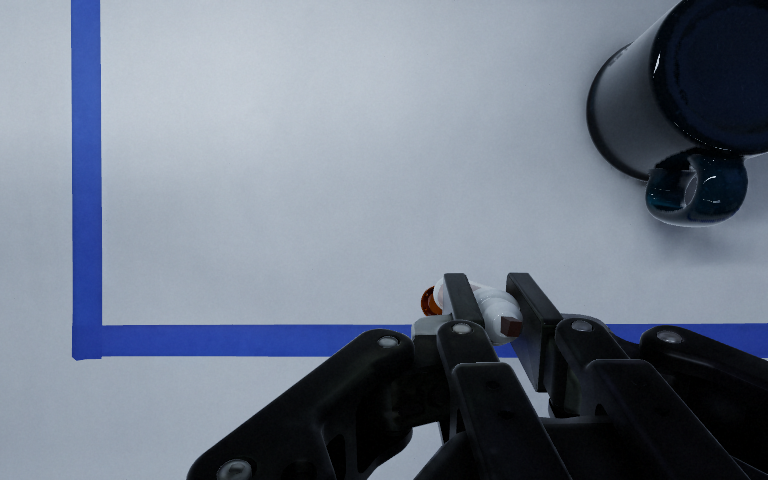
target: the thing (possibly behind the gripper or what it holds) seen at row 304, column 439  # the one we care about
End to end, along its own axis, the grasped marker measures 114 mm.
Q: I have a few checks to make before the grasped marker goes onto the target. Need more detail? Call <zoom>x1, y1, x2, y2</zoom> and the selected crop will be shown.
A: <zoom>400, 250, 500, 350</zoom>
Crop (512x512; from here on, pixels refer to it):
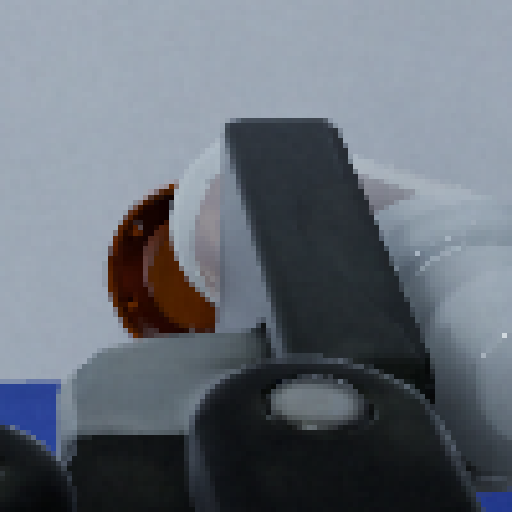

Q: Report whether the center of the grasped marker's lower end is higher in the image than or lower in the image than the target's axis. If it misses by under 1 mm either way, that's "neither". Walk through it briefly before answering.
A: Leading end at [263, 223], target at [201, 280]
Gap along the axis ≈ 4.7 mm
Pushed straight on, it lands at [260, 218]
Its miss has a component of 62.4 px up in the image
Scale that way ≈ 10.5 px/mm
Offset = 62.4 / 10.5 = 5.9 mm
Answer: Higher

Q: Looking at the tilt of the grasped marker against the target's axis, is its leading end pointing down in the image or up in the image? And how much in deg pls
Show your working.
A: Leading end at [263, 223]
50 mm back along its center line: [361, 278]
If it were straight, that would be at [303, 290]
The difference has a component of 11.5 px up in the image
At about 13.47 px/mm, that's 11.5 / 13.47 = 0.9 mm
Its rear end leans asin(0.9 / 50) = 1° that way, so its leading end points down in the image
Answer: Down, 1 degree

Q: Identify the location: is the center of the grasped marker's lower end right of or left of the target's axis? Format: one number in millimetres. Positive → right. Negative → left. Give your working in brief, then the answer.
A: Leading end at [263, 223], target at [201, 280]
Gap along the axis ≈ 4.7 mm
Pushed straight on, it lands at [260, 218]
Its miss has a component of 58.8 px right
Scale that way ≈ 10.55 px/mm
Offset = 58.8 / 10.55 = 5.6 mm
Answer: 5.6

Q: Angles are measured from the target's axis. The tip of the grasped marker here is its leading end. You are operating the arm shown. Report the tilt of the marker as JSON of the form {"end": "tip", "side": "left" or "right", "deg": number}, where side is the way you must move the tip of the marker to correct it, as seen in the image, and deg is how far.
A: {"end": "tip", "side": "right", "deg": 5}
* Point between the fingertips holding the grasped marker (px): [430, 262]
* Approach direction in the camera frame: [0.07, 0.01, 1.00]
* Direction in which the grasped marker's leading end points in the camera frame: [-0.01, 0.02, 1.00]
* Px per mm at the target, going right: 10.5
